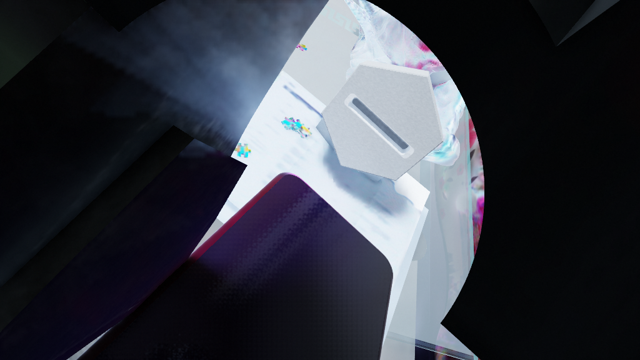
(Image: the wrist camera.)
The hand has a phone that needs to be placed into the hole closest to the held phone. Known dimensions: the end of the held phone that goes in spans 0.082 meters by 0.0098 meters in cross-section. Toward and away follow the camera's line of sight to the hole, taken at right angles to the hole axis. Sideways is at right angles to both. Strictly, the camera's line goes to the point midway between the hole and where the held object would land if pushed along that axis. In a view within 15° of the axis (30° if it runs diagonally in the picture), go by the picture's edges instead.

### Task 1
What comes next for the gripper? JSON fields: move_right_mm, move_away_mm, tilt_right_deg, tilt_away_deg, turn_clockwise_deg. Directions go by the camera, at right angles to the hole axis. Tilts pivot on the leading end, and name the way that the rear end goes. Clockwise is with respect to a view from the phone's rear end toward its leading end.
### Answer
{"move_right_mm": -5.6, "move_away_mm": 3.6, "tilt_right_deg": 0, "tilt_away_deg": 0, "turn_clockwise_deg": -1}
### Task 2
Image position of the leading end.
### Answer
(339, 219)
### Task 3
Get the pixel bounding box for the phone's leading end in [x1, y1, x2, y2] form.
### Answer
[290, 174, 387, 262]
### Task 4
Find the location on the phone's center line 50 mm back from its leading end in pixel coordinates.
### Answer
(304, 287)
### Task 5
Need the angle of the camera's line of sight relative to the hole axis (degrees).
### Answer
18.0°
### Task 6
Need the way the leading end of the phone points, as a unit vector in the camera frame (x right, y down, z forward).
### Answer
[0.34, -0.44, 0.83]
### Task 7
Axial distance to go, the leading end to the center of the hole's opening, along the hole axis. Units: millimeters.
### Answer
Unclear at this size: probably 182 to 216 mm. A closer look would help.
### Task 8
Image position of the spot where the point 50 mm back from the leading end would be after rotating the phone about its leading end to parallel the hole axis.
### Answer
(305, 288)
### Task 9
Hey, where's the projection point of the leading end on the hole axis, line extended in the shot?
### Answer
(327, 219)
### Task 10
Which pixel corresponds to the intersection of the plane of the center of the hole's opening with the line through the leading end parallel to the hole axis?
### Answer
(385, 125)
